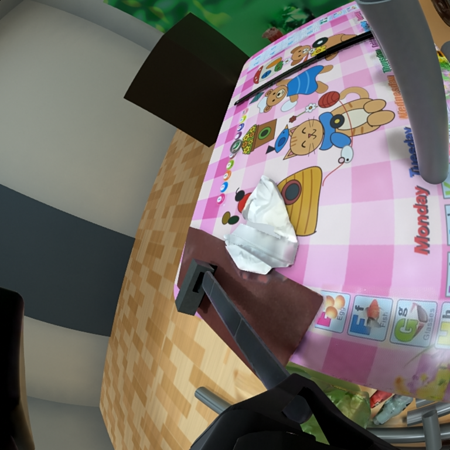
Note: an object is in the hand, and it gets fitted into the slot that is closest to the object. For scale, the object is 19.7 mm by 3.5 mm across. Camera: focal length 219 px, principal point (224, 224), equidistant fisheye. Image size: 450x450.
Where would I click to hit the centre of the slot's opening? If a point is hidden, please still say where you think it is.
(199, 282)
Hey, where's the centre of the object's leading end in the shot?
(204, 276)
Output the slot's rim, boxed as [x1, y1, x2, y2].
[192, 271, 207, 293]
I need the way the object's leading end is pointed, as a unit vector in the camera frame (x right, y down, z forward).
[-0.34, -0.20, 0.92]
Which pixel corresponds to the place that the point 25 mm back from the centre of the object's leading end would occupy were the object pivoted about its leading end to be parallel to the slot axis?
(210, 285)
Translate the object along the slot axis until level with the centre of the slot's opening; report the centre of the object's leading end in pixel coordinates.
(204, 276)
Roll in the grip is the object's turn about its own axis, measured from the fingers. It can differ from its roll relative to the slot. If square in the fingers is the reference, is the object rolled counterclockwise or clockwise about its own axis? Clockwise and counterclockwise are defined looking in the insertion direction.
counterclockwise
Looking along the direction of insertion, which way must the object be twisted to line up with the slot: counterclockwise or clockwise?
clockwise
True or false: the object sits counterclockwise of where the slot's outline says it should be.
True.
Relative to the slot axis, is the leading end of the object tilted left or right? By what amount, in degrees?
1° left
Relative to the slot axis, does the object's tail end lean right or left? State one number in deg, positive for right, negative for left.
1
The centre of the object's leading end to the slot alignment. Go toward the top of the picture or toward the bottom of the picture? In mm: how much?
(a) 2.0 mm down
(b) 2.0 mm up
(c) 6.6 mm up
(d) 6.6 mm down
d
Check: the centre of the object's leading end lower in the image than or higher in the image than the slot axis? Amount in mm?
6.6 mm higher
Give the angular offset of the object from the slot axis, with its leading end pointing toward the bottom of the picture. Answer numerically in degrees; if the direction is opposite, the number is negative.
-5
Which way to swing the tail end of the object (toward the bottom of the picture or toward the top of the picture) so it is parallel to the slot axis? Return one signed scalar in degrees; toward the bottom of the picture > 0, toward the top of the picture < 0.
-5
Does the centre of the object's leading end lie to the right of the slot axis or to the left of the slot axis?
right
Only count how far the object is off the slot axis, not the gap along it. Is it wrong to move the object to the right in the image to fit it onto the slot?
Yes
